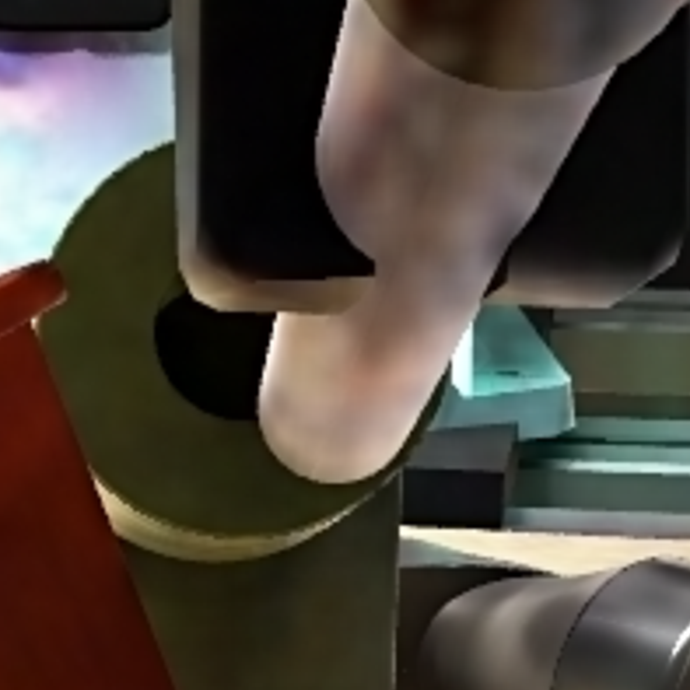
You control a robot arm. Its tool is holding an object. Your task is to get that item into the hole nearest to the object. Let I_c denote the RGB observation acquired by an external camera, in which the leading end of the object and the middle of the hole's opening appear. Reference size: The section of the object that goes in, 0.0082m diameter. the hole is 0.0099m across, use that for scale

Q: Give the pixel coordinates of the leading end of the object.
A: (334, 408)
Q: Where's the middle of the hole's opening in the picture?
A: (244, 331)
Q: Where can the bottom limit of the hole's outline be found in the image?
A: (244, 420)
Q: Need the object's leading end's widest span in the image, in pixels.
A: 155 px
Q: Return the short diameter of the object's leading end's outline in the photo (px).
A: 151 px
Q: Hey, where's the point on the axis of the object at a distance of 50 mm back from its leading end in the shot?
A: (383, 280)
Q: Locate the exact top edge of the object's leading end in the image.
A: (334, 331)
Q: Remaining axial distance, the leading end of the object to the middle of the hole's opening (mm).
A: Hard to tell when looking along the axis: about 0 to 15 mm. A side view would help.
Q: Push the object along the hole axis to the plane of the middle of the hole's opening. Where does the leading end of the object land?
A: (323, 419)
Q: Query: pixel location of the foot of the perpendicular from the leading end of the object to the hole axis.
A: (253, 317)
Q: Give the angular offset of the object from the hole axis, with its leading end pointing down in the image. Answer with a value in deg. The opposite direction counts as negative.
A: 2
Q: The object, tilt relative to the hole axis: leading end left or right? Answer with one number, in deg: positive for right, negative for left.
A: 2
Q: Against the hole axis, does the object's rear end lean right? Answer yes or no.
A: no
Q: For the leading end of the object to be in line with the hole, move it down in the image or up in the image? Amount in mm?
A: up, 4.9 mm
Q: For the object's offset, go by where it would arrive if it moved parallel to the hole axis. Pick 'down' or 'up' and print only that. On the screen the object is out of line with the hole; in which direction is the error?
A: down
